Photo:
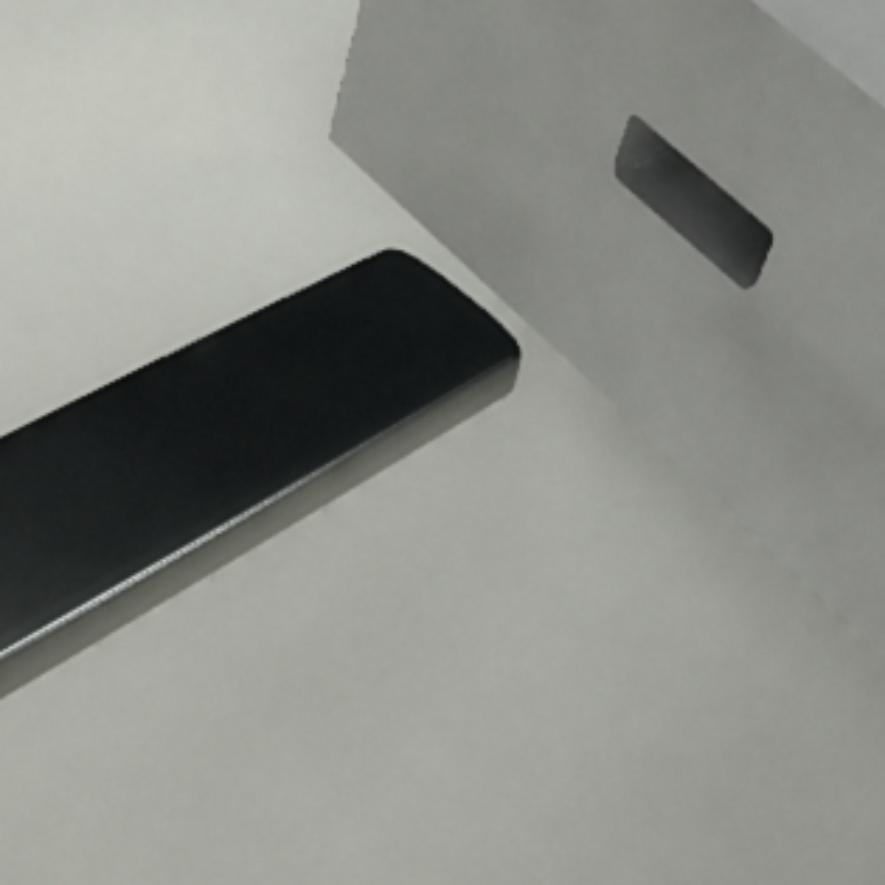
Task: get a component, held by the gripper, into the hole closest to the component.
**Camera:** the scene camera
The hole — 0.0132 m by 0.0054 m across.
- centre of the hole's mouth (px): (690, 203)
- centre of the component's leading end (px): (460, 313)
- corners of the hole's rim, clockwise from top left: (631, 110), (776, 234), (750, 296), (610, 173)
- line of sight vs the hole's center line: 48°
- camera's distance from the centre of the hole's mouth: 14.8 cm
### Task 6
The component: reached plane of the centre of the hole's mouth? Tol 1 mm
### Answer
no
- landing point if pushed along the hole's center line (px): (717, 194)
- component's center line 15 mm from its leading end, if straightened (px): (246, 412)
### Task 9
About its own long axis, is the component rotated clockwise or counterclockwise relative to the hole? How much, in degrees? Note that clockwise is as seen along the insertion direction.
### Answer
3° counterclockwise
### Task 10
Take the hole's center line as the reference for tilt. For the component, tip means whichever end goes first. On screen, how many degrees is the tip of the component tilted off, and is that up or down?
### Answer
4°, up
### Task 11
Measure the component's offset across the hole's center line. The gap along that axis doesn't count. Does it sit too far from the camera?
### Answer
No.
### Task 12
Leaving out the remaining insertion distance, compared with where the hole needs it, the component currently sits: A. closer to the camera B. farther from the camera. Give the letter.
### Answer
A
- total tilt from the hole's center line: 4°
